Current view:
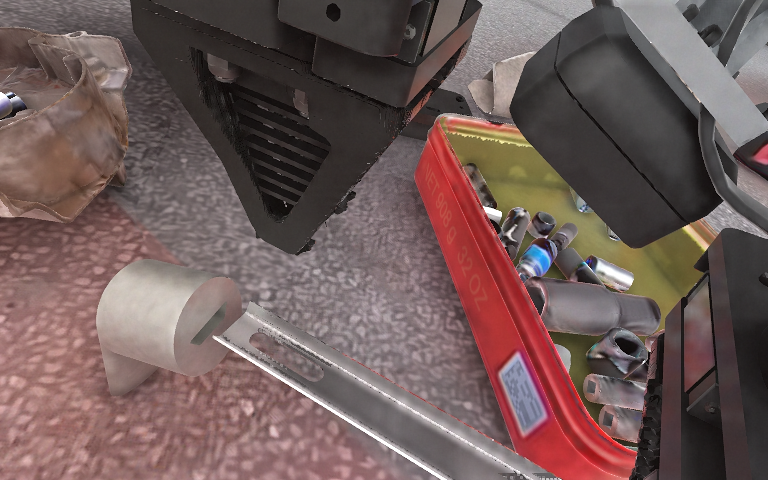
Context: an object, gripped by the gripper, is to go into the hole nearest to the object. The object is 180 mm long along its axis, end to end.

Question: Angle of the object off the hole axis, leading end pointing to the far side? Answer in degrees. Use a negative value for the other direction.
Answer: -5
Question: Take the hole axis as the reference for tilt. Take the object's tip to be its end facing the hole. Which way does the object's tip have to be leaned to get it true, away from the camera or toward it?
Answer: Away
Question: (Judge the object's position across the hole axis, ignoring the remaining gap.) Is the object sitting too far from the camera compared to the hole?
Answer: Yes
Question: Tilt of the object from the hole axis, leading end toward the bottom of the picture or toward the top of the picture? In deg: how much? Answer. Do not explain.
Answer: up, 14°
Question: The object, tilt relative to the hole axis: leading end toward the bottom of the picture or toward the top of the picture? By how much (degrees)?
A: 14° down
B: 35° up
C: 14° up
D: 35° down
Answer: C
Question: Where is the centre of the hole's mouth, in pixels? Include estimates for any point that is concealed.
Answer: (211, 325)
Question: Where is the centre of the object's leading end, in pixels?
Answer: (232, 321)
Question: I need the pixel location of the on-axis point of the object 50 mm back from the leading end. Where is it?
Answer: (340, 385)
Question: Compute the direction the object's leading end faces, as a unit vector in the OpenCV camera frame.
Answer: [-0.87, -0.42, 0.27]
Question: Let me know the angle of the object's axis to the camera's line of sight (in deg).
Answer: 63°
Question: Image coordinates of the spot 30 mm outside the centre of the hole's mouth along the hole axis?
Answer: (278, 344)
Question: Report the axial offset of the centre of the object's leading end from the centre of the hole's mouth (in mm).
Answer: 6.9 mm
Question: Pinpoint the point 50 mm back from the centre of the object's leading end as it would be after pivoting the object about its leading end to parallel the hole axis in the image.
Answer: (349, 352)
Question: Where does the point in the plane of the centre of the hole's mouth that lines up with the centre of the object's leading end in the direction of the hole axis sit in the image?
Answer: (218, 317)
